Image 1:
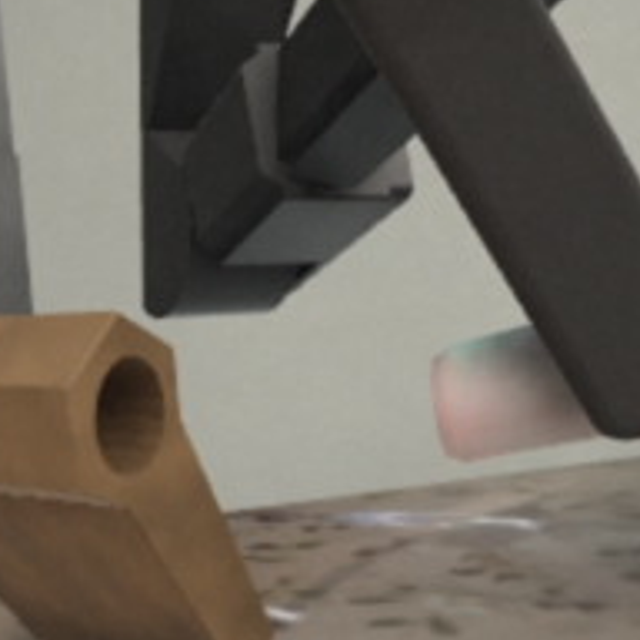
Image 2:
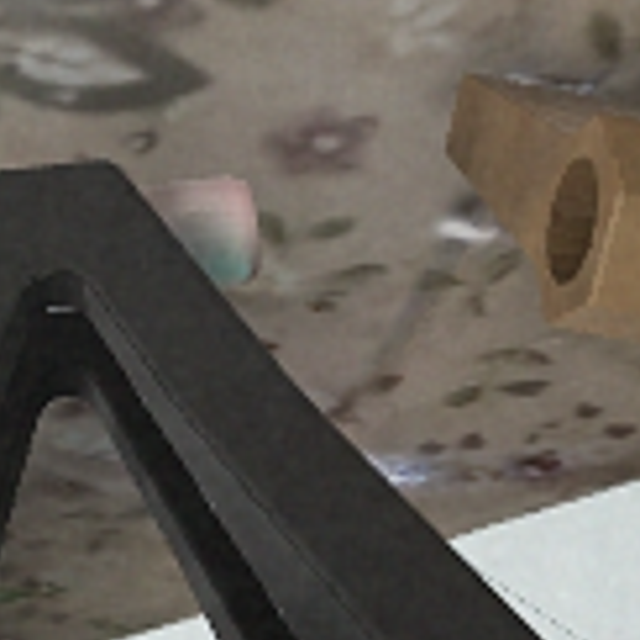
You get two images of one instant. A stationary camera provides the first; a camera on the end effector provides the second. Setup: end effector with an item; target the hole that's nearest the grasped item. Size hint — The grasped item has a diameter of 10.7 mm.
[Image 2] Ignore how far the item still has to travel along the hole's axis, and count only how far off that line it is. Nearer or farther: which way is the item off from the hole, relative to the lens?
Farther
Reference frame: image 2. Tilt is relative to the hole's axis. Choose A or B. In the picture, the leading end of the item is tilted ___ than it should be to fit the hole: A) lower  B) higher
B
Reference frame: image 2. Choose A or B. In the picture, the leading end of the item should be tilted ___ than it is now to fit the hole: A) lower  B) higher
A
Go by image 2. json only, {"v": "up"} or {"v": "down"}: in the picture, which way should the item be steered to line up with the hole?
{"v": "up"}
